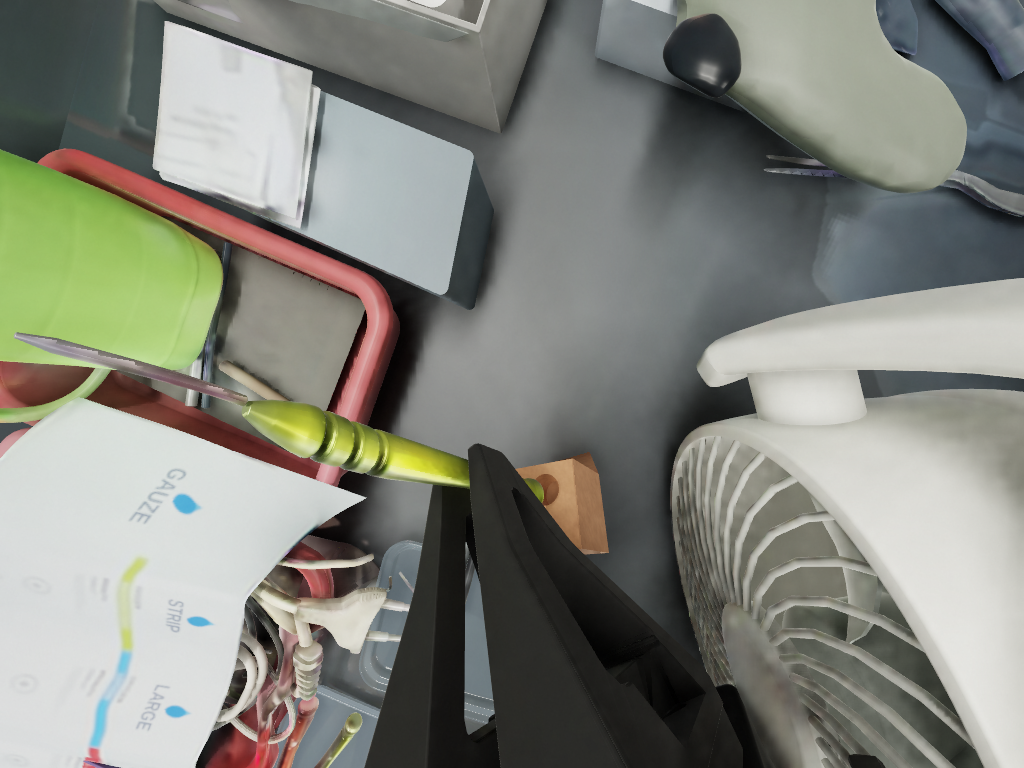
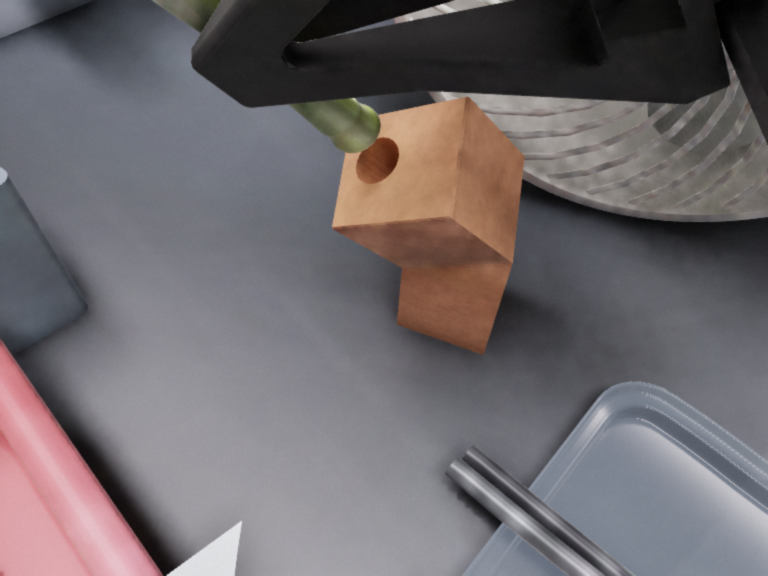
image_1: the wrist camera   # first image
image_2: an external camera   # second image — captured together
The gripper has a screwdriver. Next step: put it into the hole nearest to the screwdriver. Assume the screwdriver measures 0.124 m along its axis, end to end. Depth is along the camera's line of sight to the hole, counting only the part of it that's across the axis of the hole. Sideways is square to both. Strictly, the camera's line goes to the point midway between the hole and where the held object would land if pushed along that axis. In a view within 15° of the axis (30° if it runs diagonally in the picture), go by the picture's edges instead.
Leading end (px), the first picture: [532, 495]
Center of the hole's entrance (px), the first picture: [544, 489]
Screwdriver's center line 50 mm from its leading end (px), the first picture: [440, 471]
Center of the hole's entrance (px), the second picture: [377, 161]
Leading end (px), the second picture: [362, 133]
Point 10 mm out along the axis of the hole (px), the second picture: [350, 141]
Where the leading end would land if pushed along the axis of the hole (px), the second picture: [392, 157]
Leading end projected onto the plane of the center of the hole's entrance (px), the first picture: [546, 500]

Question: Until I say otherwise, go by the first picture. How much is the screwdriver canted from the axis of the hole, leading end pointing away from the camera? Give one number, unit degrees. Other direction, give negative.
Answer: 0

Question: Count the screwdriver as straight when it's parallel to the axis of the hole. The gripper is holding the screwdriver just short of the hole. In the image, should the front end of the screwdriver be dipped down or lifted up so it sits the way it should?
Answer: down

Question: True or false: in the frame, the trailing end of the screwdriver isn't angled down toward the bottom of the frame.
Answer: False

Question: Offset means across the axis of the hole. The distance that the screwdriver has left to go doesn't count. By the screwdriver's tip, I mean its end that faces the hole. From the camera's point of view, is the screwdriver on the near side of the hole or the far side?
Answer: The near side.
